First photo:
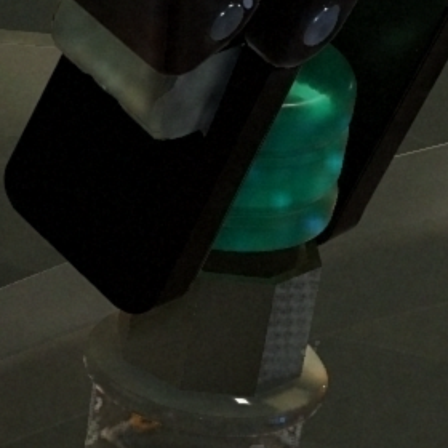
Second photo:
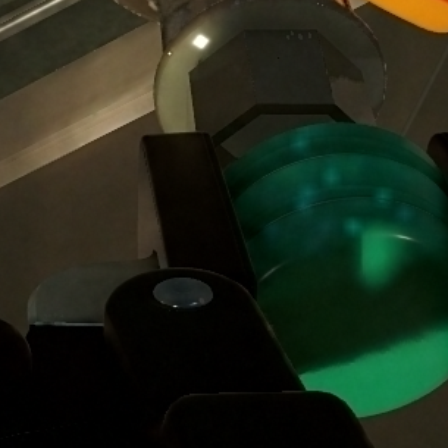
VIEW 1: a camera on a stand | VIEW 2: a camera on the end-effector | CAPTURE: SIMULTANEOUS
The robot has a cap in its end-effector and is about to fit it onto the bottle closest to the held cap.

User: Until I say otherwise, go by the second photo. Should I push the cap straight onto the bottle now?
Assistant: No. Shift the cap 2.9 mm left and 1.7 mm to the near side. Then push it straight on.
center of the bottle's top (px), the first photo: [229, 239]
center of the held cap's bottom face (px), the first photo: [212, 195]
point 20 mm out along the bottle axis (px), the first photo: [259, 71]
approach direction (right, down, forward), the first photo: [-0.18, 0.89, 0.43]
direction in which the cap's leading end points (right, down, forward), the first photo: [-0.20, 0.88, 0.44]
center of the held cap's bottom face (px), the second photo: [324, 219]
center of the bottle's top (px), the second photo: [287, 176]
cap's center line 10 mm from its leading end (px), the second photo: [339, 284]
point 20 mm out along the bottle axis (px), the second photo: [314, 310]
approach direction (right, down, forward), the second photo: [-0.02, -0.60, 0.80]
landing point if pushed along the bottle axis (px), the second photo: [316, 183]
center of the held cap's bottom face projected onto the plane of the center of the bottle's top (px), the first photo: [203, 243]
